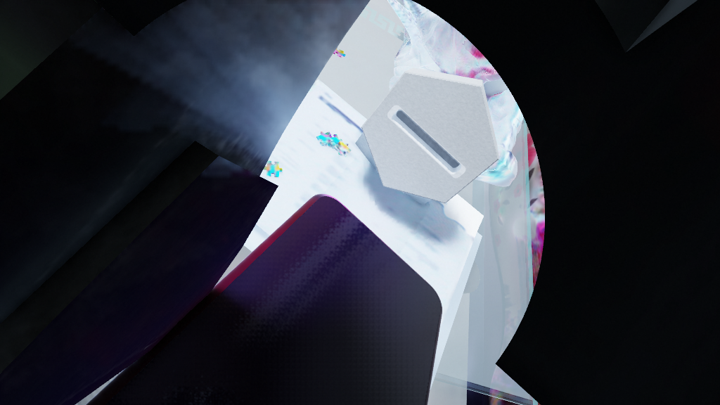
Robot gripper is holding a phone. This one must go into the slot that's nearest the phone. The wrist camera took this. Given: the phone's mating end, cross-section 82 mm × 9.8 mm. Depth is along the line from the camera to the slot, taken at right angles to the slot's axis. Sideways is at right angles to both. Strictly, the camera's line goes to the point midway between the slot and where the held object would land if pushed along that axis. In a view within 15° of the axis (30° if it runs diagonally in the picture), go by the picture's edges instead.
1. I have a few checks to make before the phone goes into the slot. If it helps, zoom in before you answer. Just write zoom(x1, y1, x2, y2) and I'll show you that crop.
zoom(210, 5, 610, 405)
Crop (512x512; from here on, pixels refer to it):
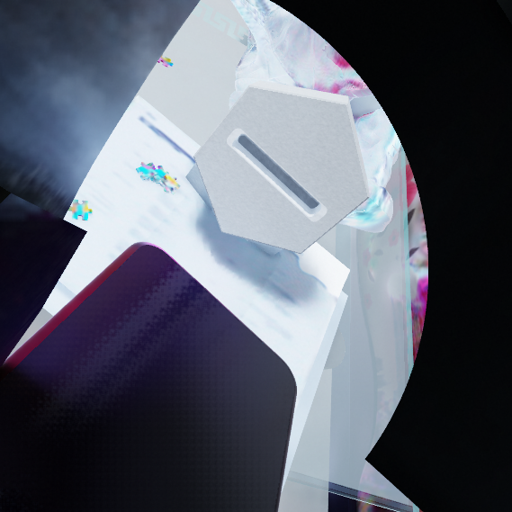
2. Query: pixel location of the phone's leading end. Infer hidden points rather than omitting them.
[219, 309]
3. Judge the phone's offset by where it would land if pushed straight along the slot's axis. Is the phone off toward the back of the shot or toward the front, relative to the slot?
Toward the front
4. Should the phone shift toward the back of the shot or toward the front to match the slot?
Toward the back
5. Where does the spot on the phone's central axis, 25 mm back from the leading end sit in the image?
[197, 351]
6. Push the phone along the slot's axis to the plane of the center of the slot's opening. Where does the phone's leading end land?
[285, 174]
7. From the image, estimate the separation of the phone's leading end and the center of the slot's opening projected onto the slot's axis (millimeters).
187
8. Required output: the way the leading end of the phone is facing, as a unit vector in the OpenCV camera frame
[0.34, -0.44, 0.83]
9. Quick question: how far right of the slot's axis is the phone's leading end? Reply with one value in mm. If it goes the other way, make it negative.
6
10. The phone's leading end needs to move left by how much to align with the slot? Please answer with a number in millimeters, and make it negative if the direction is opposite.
6
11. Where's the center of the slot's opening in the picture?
[276, 175]
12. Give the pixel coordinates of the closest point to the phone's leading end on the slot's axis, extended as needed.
[203, 309]
